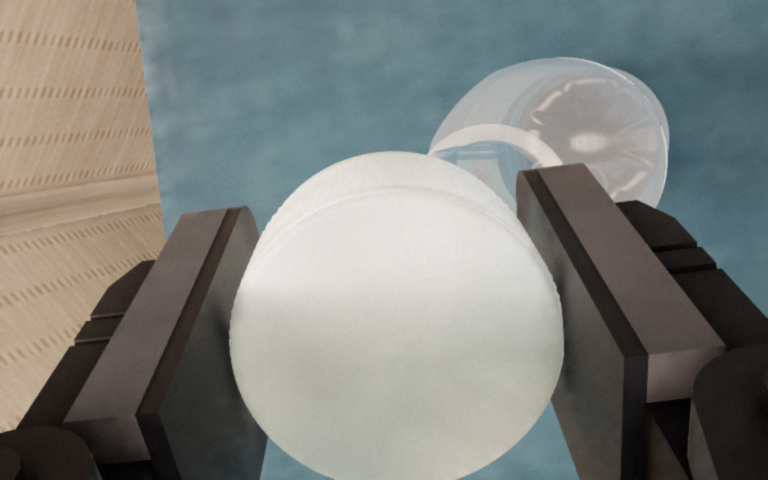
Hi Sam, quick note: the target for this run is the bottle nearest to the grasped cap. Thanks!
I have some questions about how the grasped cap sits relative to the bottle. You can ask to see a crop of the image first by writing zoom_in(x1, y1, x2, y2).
zoom_in(210, 20, 670, 480)
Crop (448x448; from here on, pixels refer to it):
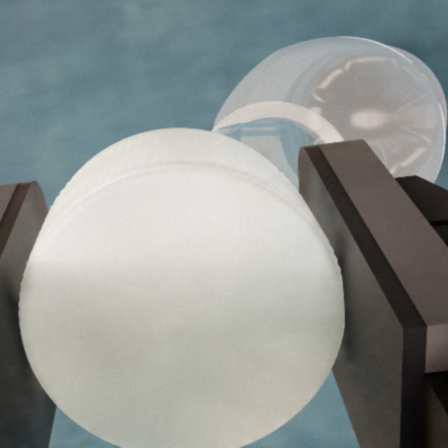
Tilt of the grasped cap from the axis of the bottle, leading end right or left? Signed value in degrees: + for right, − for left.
-22
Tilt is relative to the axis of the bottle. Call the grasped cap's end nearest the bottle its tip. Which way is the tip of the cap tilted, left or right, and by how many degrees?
Left, 22 degrees
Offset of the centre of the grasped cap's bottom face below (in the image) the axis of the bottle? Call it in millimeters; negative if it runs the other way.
0.1
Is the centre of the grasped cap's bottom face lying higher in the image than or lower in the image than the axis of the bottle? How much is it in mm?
0.1 mm lower
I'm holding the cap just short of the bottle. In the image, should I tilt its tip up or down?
Down
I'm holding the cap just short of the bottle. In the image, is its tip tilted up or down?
Up
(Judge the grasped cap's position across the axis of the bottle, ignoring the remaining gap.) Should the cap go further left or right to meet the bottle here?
left
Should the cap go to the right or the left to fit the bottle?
It should go to the left.
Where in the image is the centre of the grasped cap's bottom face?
(178, 256)
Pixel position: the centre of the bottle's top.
(248, 199)
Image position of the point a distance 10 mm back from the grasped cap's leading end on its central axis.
(180, 294)
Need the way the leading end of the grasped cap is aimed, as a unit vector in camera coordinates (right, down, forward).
[-0.01, -0.33, 0.95]
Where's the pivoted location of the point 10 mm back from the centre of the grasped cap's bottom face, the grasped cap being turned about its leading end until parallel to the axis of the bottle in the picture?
(144, 280)
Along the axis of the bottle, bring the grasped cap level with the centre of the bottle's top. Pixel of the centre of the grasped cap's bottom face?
(259, 200)
